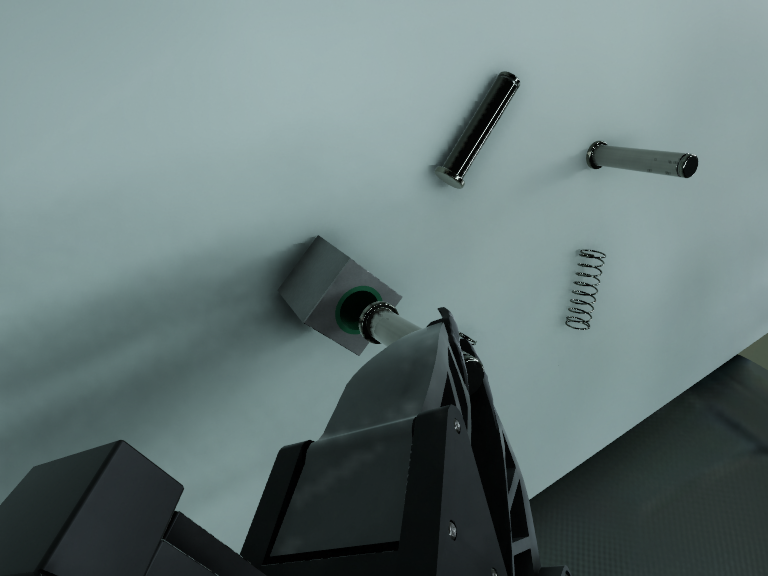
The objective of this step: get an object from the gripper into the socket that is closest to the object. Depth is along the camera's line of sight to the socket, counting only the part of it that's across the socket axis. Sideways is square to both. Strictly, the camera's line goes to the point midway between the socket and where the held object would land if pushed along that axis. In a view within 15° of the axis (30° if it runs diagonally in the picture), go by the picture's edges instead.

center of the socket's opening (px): [359, 310]
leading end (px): [377, 321]
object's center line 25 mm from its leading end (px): [409, 341]
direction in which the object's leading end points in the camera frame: [-0.44, -0.21, 0.88]
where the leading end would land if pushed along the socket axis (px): [356, 302]
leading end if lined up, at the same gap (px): [381, 330]

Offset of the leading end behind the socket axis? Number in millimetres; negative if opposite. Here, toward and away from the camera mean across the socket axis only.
-3.8

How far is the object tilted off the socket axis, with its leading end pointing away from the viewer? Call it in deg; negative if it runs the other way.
6

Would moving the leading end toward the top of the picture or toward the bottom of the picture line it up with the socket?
down

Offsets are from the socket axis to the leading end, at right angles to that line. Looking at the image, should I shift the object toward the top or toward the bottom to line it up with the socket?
Shift it toward the bottom of the image.

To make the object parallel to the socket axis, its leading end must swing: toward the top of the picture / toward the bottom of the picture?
up

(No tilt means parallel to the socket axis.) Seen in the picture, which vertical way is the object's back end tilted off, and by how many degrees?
Up, 5°
